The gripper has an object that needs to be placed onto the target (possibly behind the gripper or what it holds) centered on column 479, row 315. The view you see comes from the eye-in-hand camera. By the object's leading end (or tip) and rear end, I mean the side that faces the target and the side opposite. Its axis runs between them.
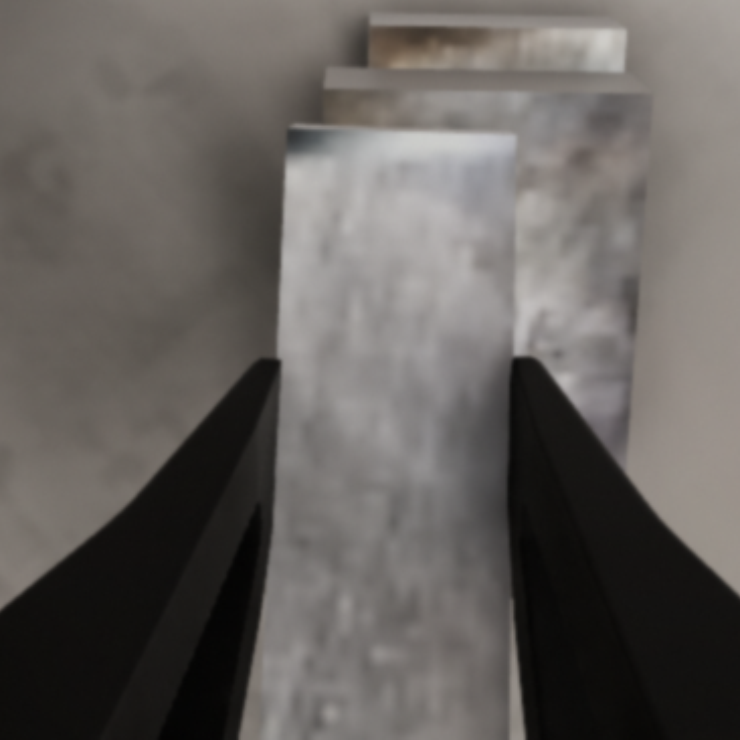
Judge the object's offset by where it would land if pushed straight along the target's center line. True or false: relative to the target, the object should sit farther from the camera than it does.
True

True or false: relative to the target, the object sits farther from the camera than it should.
False

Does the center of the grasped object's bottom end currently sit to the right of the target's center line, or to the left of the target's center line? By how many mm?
left, 14.2 mm

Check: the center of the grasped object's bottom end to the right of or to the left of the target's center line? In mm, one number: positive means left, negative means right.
14.2

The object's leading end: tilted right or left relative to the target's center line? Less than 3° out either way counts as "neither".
neither

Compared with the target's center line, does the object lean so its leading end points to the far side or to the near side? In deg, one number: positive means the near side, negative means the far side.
-16

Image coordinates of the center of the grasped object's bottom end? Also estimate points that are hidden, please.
(393, 421)

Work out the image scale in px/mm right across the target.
6.3

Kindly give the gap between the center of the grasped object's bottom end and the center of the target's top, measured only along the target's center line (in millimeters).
25.5 mm

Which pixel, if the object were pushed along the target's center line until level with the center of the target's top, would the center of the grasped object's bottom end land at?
(388, 312)
